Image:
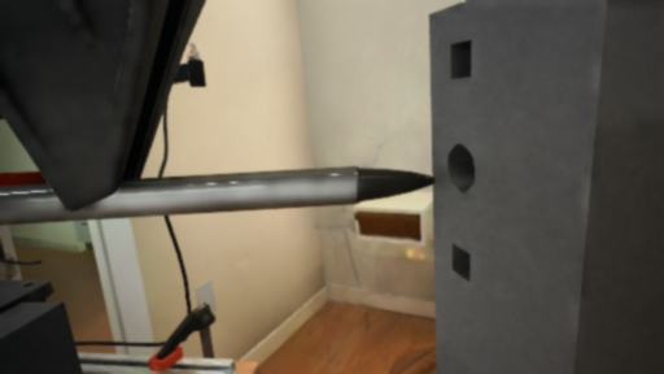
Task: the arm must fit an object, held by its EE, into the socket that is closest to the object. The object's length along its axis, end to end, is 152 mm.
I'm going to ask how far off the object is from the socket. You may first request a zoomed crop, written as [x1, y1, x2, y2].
[310, 90, 540, 320]
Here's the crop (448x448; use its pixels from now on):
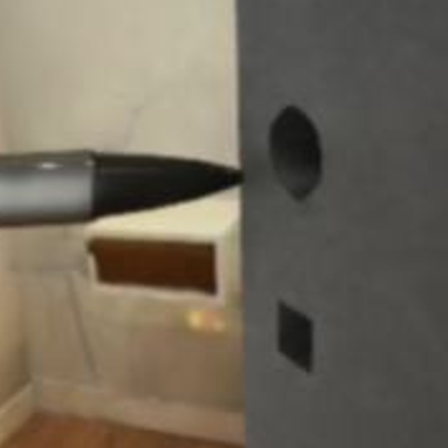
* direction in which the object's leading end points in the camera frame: [1.00, -0.05, 0.02]
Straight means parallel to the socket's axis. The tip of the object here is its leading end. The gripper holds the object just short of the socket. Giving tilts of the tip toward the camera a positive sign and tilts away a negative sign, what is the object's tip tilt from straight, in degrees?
+13°
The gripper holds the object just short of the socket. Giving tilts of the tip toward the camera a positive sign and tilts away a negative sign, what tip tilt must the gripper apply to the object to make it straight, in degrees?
-13°
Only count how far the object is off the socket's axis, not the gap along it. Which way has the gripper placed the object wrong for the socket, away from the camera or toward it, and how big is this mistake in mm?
Toward the camera, 1.5 mm.
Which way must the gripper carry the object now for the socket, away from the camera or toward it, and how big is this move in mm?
Away from the camera, 1.5 mm.
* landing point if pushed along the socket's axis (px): (303, 166)
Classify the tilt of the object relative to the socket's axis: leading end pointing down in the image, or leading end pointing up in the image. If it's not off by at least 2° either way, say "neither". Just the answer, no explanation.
down
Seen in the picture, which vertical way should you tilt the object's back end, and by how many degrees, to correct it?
Down, 7°
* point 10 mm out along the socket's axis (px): (224, 165)
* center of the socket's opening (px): (294, 153)
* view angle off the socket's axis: 57°
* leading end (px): (242, 177)
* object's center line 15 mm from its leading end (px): (122, 183)
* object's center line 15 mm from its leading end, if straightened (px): (130, 196)
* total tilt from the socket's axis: 15°
